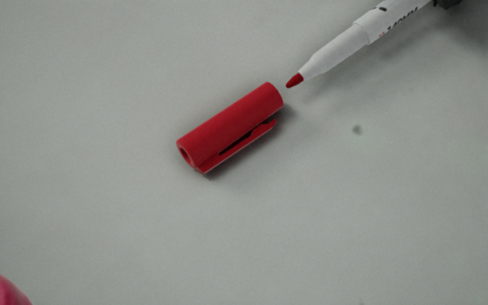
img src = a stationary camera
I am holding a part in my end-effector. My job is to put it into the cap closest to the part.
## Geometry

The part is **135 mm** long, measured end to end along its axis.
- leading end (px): (286, 87)
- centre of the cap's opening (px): (274, 94)
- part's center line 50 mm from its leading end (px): (391, 11)
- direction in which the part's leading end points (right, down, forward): [-0.79, 0.57, -0.23]
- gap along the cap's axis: 4.2 mm
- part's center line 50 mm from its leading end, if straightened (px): (390, 15)
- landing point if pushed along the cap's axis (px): (277, 93)

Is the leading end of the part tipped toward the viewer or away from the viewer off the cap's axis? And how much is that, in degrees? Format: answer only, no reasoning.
away, 2°

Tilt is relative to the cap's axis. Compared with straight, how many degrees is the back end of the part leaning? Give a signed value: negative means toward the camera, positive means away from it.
-2°

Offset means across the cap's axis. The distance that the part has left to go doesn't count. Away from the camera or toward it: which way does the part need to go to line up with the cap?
away

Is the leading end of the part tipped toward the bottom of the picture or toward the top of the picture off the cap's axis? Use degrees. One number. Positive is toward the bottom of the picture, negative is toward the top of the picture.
1
